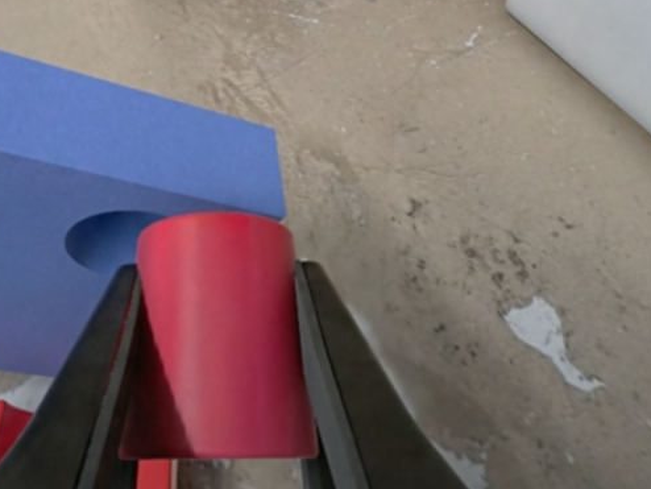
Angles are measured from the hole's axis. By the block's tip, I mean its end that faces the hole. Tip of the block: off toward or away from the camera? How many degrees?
Toward, 11°
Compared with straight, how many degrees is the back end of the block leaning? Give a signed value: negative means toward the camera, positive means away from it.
+11°
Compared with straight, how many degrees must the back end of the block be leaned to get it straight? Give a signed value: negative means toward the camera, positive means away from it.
-11°
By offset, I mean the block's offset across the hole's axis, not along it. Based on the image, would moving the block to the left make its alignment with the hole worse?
No
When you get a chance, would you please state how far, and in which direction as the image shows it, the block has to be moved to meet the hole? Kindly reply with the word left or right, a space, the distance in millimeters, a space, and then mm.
left 17.5 mm
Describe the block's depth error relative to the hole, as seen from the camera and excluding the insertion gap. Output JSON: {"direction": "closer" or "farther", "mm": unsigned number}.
{"direction": "closer", "mm": 26.6}
